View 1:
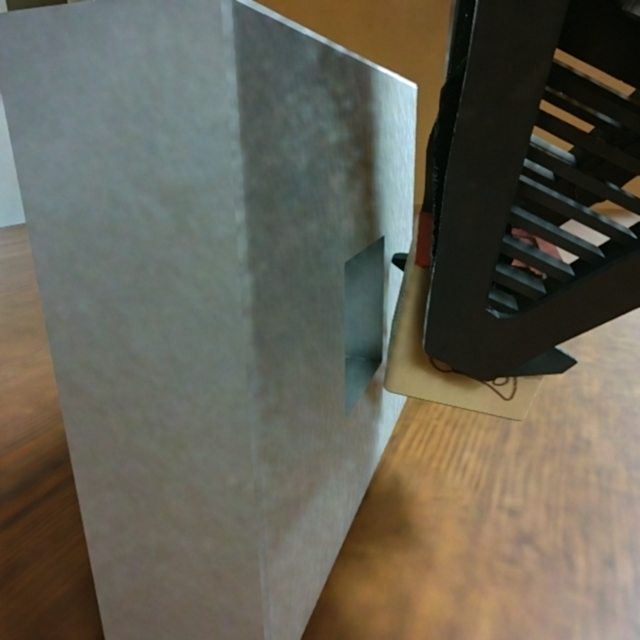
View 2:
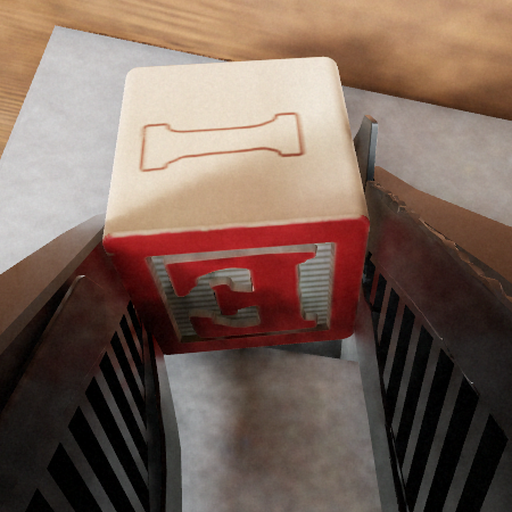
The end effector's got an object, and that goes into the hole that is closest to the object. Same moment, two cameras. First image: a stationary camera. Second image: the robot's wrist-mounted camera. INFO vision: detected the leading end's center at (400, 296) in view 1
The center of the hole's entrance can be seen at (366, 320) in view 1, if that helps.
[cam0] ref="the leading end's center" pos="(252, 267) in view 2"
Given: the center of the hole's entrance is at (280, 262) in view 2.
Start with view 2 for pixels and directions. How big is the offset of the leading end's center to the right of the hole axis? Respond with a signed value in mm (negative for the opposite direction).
-4.5
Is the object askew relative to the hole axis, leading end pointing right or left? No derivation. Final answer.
right
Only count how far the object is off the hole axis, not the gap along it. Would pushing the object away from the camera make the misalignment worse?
No
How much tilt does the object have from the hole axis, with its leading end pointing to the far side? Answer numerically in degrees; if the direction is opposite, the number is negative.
-10
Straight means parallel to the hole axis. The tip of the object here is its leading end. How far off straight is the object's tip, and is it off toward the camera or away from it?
10°, toward the camera
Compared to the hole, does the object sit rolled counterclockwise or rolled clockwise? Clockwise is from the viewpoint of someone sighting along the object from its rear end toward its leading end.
counterclockwise
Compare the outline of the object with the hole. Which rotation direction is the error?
Counterclockwise
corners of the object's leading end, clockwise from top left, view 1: (418, 209), (414, 263), (381, 391), (391, 320)
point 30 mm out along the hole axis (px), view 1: (514, 333)
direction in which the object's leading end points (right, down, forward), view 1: [-0.97, -0.21, 0.09]
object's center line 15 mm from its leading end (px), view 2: (244, 209)
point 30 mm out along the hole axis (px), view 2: (308, 178)
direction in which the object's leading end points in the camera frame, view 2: [-0.01, 0.59, 0.81]
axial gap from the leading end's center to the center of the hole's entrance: 6.3 mm
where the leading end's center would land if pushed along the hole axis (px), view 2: (249, 280)
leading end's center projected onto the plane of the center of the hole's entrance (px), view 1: (372, 294)
